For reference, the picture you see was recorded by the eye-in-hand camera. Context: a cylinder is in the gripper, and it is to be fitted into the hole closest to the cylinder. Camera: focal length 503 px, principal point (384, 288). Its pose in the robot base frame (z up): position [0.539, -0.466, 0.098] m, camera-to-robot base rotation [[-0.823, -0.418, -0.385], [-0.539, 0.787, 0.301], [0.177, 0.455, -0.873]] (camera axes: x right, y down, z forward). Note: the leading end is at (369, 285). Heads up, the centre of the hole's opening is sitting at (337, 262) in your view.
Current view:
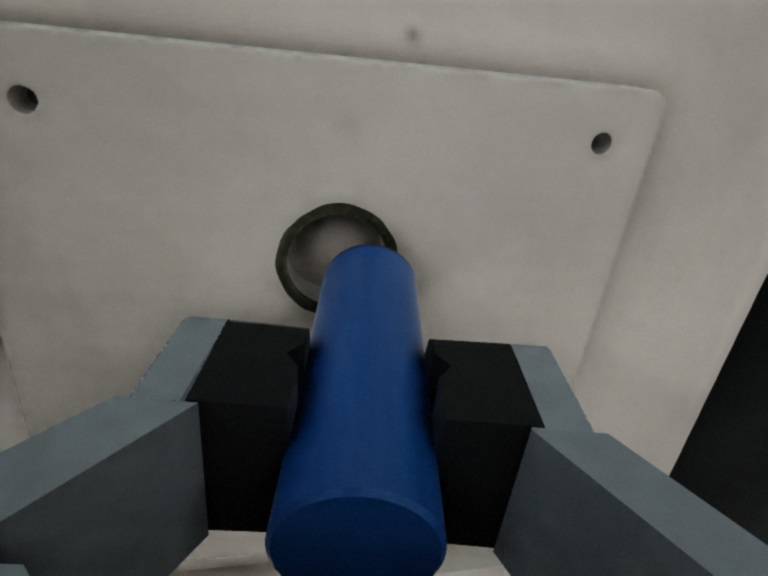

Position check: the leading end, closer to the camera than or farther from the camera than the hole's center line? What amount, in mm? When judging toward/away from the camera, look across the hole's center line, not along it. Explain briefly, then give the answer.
Leading end at (369, 285), hole at (337, 262)
Gap along the axis ≈ 5.2 mm
Pushed straight in, it lands at (365, 272)
Its miss has a component of 17.0 px farther from the camera
Scale that way ≈ 5.02 px/mm
Offset = 17.0 / 5.02 = 3.4 mm
Final answer: farther, 3.4 mm

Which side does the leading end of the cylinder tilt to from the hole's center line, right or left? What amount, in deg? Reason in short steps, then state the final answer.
Leading end at (369, 285)
30 mm back along its center line: (363, 404)
If it were straight, that would be at (407, 397)
The difference has a component of 44.7 px left
At about 8.33 px/mm, that's 44.7 / 8.33 = 5.4 mm
Its back end leans asin(5.4 / 30) = 10° that way, so its leading end points right
Final answer: right, 10°

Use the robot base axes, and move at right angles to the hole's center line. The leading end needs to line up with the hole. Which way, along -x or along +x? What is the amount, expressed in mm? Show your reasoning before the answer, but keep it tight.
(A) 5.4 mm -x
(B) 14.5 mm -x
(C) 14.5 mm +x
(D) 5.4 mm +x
Move right ≈ -4.3 mm, along [-0.69, -0.72, 0.00]
Move farther from the camera ≈ -3.4 mm, along [-0.72, 0.69, 0.00]
x: -4.3 × -0.69 + -3.4 × -0.72 = 5.4 mm
Final answer: D

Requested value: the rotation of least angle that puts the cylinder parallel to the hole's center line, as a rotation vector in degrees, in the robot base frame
[7, -8, 0]

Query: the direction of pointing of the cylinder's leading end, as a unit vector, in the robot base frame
[-0.14, -0.12, -0.98]

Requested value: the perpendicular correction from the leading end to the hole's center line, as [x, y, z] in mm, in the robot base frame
[5.4, 0.7, 0.0]

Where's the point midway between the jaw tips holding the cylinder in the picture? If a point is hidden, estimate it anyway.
(365, 369)

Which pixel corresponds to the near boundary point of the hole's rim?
(323, 216)

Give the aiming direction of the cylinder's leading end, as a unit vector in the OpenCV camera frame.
[0.00, -0.48, 0.88]

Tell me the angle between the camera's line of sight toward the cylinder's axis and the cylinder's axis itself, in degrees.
29°

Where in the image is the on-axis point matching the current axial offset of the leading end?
(340, 275)

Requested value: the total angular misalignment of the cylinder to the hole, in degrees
10°
